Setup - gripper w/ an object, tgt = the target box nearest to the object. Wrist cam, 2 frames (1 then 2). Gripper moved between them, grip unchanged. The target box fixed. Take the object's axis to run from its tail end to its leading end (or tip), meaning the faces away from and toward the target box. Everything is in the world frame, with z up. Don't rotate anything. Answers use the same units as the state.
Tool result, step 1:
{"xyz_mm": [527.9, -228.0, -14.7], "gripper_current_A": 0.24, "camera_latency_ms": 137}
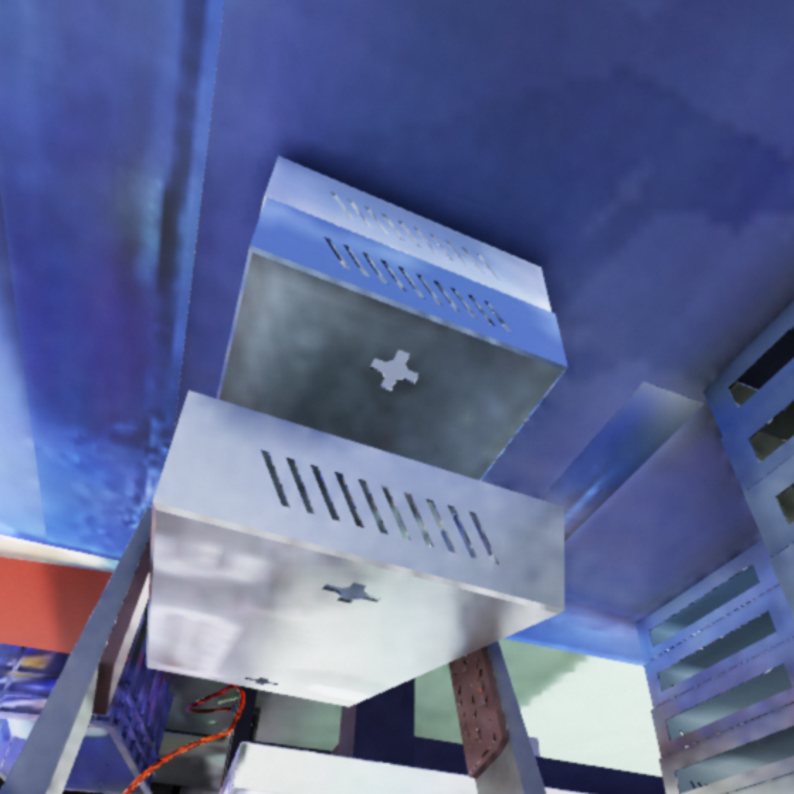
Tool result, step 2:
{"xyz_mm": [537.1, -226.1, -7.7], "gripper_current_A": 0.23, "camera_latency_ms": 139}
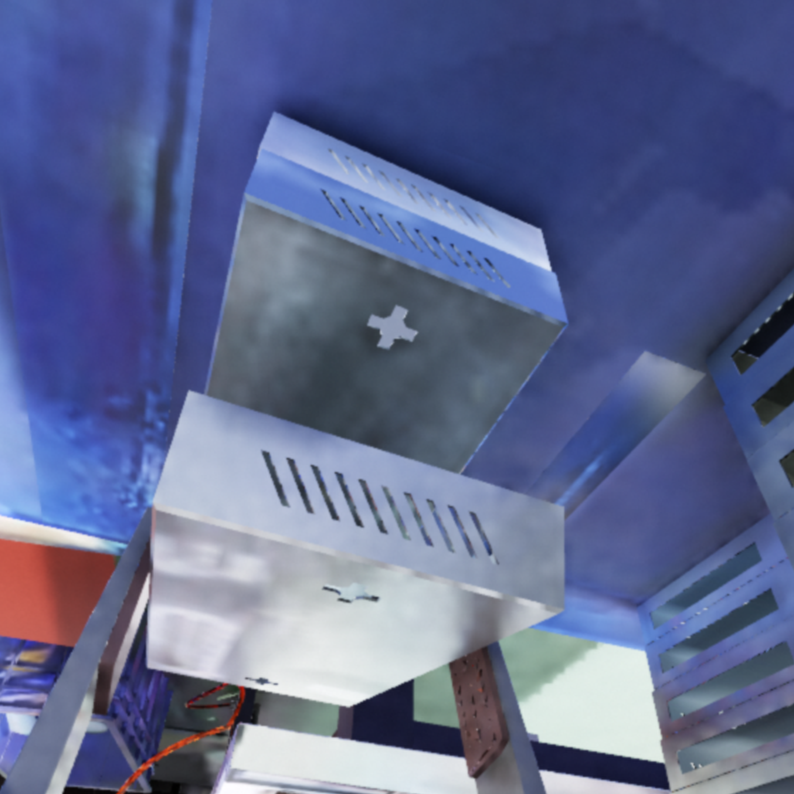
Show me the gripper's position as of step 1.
[527.9, -228.0, -14.7]

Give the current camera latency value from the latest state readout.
139 ms

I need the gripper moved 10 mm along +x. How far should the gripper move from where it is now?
[10.0, 0.0, 0.0]
